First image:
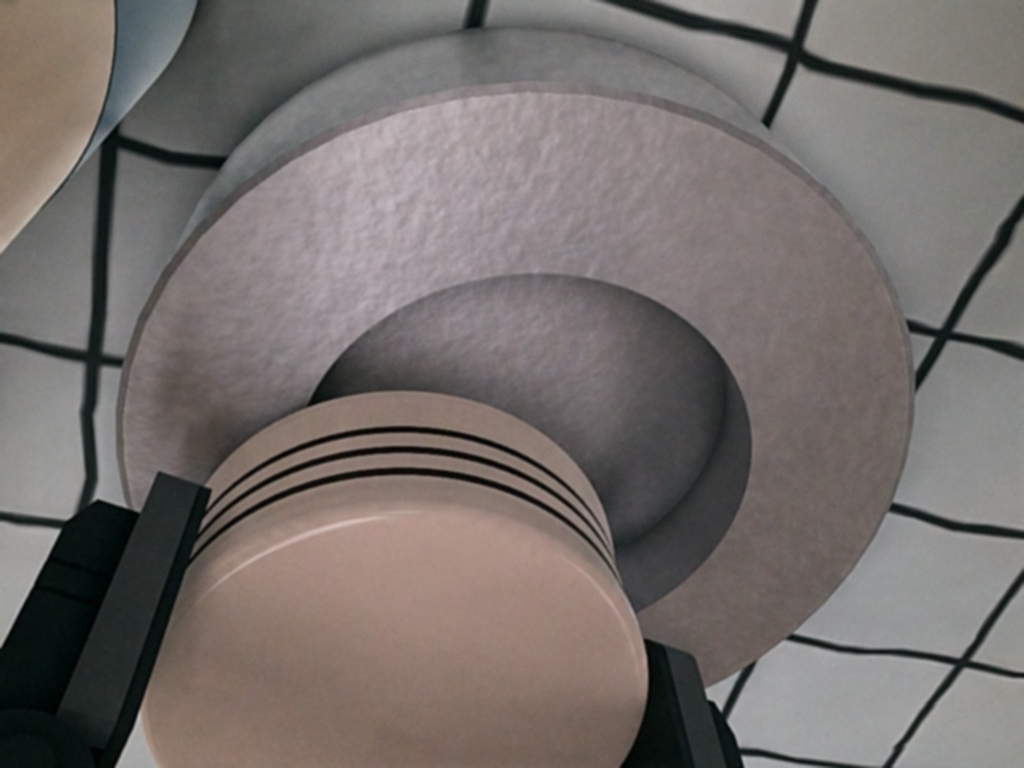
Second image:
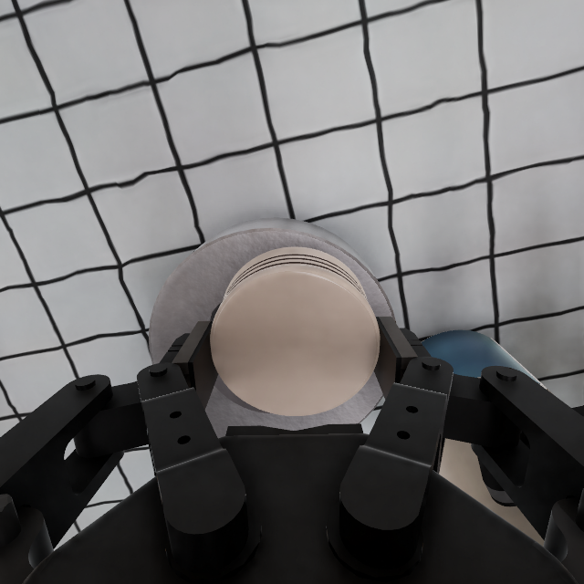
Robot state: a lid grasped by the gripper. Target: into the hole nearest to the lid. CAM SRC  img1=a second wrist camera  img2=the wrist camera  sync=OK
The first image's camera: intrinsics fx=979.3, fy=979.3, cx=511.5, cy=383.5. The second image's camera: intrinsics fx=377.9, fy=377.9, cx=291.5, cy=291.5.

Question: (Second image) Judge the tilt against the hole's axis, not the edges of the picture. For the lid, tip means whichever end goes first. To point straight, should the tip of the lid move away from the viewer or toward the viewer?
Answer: away

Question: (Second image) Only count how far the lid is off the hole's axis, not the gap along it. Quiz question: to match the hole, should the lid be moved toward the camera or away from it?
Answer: Away from it

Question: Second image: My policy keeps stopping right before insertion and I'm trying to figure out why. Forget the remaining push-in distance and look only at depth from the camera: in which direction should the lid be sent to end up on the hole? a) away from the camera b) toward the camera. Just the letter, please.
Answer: a

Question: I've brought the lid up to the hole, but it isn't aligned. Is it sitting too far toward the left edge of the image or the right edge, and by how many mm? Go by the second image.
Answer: The right edge, 8.3 mm
